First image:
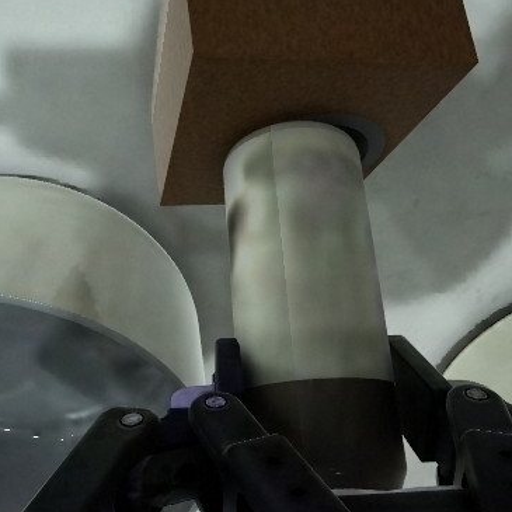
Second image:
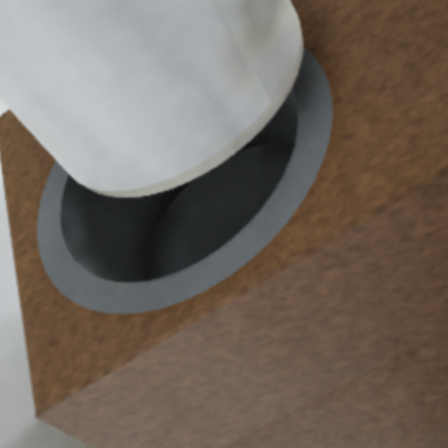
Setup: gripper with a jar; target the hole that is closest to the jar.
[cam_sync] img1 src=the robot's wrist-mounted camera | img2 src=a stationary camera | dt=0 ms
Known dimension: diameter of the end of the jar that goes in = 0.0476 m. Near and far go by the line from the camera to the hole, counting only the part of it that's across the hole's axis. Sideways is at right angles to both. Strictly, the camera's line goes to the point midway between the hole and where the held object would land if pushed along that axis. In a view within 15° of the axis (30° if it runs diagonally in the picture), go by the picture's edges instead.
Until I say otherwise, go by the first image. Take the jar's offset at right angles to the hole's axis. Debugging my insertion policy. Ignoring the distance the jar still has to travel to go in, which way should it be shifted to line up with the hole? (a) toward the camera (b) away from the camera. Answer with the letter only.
b
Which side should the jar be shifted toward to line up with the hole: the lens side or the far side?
the far side
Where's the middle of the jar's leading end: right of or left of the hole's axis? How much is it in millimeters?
3.9 mm left
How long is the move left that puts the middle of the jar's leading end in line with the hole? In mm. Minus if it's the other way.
-3.9
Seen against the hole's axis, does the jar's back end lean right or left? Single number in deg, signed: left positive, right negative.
+3.7
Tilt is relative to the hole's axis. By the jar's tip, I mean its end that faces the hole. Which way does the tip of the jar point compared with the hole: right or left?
Right
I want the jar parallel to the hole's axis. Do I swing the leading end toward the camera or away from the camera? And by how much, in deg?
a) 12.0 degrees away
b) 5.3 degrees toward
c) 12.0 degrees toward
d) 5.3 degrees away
b
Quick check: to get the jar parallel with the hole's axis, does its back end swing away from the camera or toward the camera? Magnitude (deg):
5.3 degrees away
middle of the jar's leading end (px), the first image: (289, 159)
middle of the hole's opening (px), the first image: (301, 161)
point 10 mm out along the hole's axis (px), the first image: (305, 187)
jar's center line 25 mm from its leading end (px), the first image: (294, 224)
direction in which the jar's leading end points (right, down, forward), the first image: [-0.03, -0.95, 0.30]
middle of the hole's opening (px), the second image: (168, 161)
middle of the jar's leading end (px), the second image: (183, 102)
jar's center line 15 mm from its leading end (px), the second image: (139, 39)
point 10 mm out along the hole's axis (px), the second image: (137, 127)
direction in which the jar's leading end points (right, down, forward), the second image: [0.53, 0.59, 0.61]
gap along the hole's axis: 3.0 mm
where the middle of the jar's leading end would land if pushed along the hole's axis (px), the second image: (192, 112)
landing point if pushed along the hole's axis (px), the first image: (288, 151)
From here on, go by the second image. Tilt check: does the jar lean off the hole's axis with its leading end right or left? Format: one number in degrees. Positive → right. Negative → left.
-4.4
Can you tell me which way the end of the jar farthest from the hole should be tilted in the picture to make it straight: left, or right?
Left
